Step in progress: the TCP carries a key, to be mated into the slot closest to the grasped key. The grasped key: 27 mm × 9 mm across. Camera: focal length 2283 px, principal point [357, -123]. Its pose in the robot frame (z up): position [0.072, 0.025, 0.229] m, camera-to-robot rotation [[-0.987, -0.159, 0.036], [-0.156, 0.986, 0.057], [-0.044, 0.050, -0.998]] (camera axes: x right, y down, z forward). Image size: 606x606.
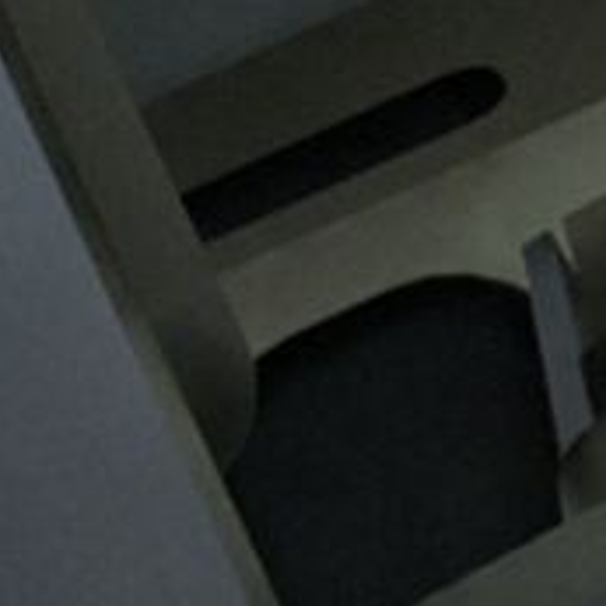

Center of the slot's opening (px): [301, 170]
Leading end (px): [344, 312]
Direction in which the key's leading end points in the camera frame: [-0.39, -0.84, 0.36]
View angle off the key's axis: 78°
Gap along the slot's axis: 7.2 mm
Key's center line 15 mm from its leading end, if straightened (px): [430, 535]
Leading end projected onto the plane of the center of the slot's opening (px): [306, 212]

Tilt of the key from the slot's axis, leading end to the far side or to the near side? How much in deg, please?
Near side, 5°

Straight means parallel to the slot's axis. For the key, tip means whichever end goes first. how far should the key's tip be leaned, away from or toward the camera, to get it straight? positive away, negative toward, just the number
+5°

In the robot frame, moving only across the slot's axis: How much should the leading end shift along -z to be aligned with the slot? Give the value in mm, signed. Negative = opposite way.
-6.5

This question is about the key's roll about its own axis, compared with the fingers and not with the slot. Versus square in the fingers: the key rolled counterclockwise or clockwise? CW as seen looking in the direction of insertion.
Clockwise

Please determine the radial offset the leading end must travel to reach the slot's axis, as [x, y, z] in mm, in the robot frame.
[0.5, -3.9, 6.5]

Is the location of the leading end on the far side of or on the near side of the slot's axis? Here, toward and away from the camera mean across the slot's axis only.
Far side

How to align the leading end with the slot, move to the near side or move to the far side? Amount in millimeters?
Near side, 7.6 mm

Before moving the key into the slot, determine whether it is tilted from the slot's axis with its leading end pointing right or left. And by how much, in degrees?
Left, 2°

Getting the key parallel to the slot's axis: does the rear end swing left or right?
Left

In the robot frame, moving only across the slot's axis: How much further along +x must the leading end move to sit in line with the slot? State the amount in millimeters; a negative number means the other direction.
0.5

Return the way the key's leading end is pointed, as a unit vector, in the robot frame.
[0.54, -0.75, -0.39]

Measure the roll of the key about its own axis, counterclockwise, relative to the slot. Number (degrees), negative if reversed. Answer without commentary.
-4
